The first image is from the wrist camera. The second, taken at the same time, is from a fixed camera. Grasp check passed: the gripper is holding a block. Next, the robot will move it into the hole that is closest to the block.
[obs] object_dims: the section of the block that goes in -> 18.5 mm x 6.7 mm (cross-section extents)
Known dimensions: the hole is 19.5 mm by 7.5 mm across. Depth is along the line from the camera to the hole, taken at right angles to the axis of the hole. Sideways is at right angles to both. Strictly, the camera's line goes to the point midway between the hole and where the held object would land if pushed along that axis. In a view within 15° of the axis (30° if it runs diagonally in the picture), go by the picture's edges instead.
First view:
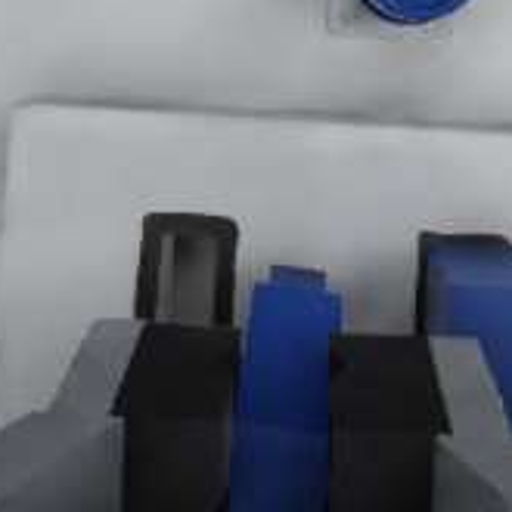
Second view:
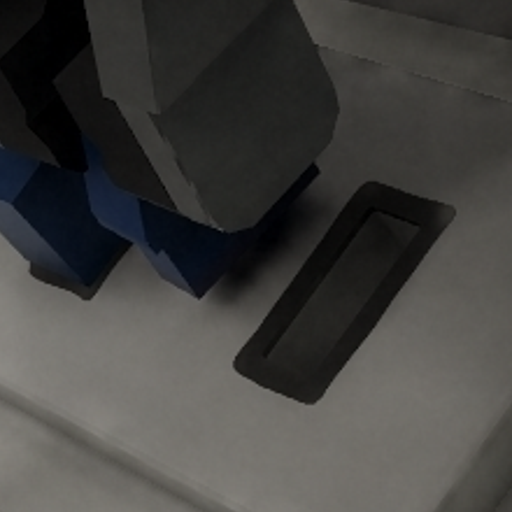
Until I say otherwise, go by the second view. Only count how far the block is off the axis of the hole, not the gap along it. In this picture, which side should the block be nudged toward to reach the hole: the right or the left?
It should be nudged toward the right.

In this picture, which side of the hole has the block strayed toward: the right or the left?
It has strayed toward the left.

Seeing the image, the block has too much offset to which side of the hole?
The left

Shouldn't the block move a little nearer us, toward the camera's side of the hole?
Yes

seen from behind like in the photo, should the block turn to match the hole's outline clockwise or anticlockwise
anticlockwise

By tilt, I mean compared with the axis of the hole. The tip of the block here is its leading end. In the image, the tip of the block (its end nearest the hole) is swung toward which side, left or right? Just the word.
left

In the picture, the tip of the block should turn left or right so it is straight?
right

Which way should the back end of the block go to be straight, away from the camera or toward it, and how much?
Toward the camera, 2 degrees.

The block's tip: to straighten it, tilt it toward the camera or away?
Away, by 2°.
